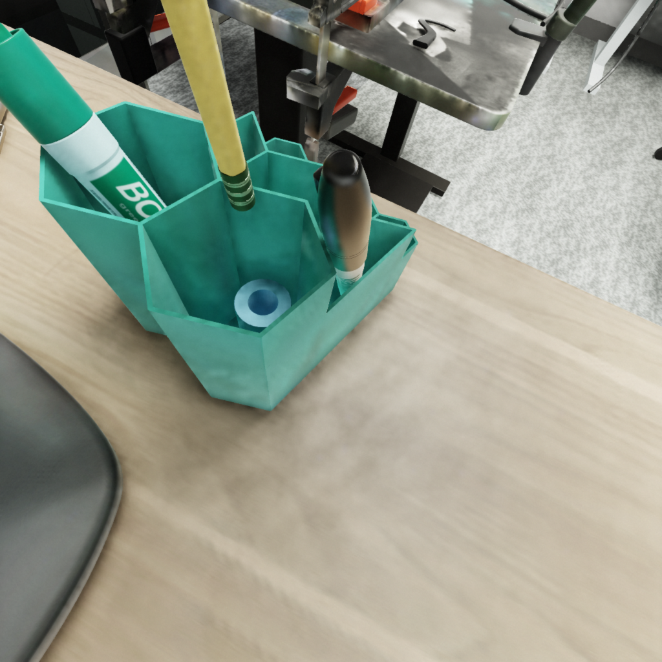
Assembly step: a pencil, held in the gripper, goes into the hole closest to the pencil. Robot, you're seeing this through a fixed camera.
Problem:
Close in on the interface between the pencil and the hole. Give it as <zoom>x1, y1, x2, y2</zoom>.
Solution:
<zoom>140, 60, 400, 320</zoom>
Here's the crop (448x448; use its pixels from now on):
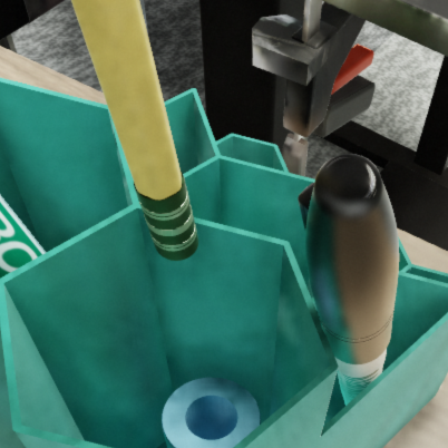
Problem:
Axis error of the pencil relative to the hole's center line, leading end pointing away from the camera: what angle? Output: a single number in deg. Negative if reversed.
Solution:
+8
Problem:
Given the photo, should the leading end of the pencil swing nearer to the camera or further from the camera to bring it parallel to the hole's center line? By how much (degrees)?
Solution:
nearer, 8 deg
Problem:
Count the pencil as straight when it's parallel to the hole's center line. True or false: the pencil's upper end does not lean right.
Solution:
true
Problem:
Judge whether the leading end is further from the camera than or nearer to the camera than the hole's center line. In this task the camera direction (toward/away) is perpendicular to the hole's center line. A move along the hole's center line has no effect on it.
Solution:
further
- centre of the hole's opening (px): (211, 417)
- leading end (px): (177, 243)
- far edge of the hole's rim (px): (209, 395)
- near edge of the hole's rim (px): (214, 439)
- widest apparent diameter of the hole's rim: 53 px
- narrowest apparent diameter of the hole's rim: 44 px
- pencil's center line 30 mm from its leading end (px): (132, 90)
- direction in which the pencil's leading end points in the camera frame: [-0.06, 0.29, 0.95]
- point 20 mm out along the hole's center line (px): (207, 370)
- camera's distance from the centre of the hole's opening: 14.8 cm
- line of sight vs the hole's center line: 31 deg
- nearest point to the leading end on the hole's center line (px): (197, 273)
